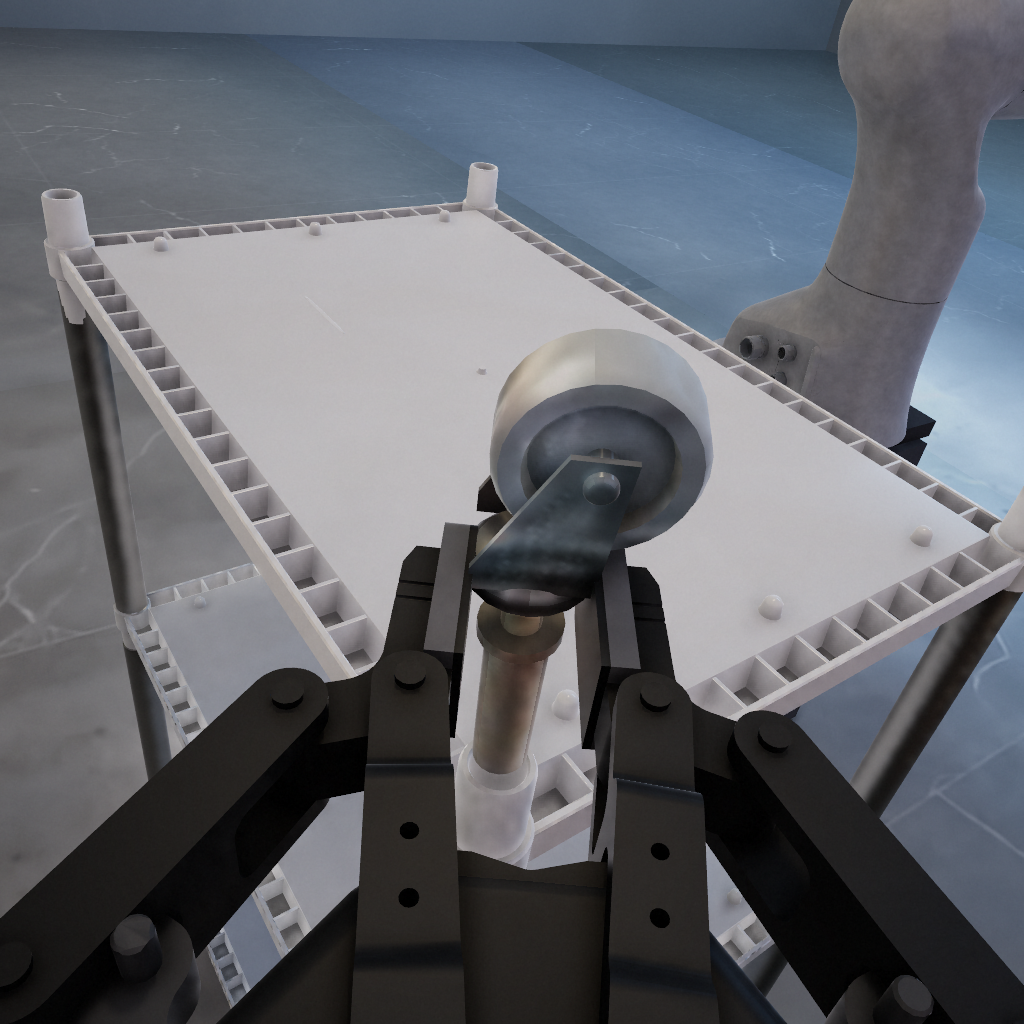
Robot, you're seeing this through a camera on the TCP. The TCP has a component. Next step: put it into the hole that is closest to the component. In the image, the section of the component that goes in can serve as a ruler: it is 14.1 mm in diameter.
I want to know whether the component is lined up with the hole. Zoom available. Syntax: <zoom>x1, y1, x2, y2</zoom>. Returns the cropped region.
<zoom>380, 610, 630, 860</zoom>
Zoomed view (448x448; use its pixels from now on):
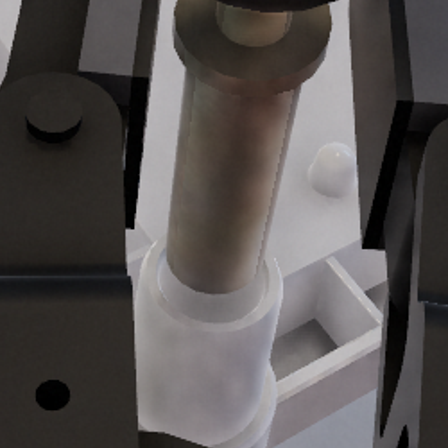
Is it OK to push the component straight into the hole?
Not yet. Tilt the component's tail end 6 deg farther from the camera, pivoting on its lower end. Then push it straight in.
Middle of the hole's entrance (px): (212, 274)
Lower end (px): (213, 262)
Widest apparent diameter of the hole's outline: 108 px
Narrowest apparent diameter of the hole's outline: 89 px
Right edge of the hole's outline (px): (267, 285)
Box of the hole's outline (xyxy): [158, 230, 266, 321]
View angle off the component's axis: 32 deg
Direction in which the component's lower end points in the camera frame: [-0.13, 0.73, 0.67]
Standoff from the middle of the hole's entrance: 2.2 mm
